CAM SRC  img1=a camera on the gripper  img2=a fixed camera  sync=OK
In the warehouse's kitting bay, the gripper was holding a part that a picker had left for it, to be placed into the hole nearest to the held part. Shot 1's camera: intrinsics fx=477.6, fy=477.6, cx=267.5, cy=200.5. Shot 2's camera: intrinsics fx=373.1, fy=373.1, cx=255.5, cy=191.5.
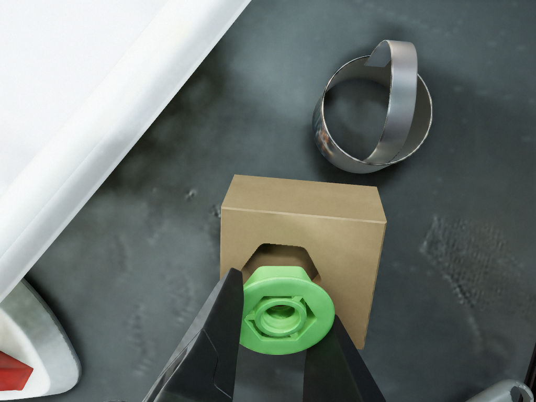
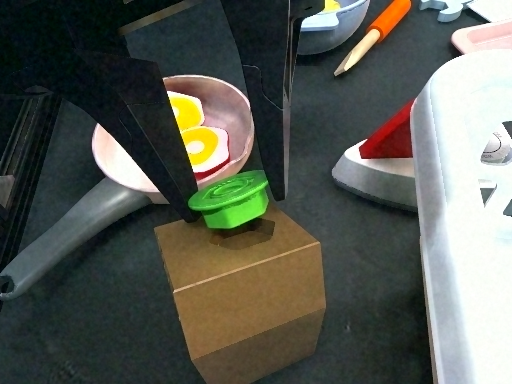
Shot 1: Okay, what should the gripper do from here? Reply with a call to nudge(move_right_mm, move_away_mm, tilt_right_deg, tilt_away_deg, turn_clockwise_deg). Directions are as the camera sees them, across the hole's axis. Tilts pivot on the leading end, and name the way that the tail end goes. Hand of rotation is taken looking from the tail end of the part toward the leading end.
nudge(0.1, -1.7, -8, -8, 0)
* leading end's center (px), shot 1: (278, 292)
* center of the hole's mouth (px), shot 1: (280, 276)
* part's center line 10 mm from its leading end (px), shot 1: (280, 314)
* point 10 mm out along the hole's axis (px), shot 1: (278, 293)
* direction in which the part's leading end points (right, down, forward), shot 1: [-0.05, -0.55, 0.83]
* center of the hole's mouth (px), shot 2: (242, 231)
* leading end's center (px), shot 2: (239, 214)
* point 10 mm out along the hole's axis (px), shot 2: (238, 209)
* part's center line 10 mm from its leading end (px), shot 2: (230, 191)
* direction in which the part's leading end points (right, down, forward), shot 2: [0.32, 0.91, 0.28]
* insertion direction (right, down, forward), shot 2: [0.14, 0.92, 0.37]
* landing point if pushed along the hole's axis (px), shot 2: (241, 230)
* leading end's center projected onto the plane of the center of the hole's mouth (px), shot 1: (279, 280)
